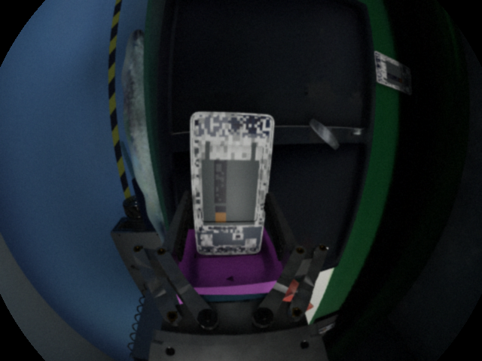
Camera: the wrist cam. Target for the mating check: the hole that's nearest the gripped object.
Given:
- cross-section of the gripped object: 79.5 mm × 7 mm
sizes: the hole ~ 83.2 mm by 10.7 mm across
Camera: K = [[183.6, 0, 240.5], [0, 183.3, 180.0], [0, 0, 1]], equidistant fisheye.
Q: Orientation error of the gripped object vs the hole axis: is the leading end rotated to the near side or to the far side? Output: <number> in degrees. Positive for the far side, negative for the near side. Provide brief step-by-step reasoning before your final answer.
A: If it were straight, the gripped object would be seen about 48° from end-on
It's seen about 47° from end-on
Its rear end leans 48 - 47 = 1° to the near side, so its leading end points to the far side
Answer: 1
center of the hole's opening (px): (227, 254)
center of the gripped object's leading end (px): (228, 253)
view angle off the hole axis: 48°
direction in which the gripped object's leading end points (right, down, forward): [-0.05, 0.94, 0.34]
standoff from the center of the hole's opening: 2.0 mm
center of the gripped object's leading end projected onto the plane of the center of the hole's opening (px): (228, 254)
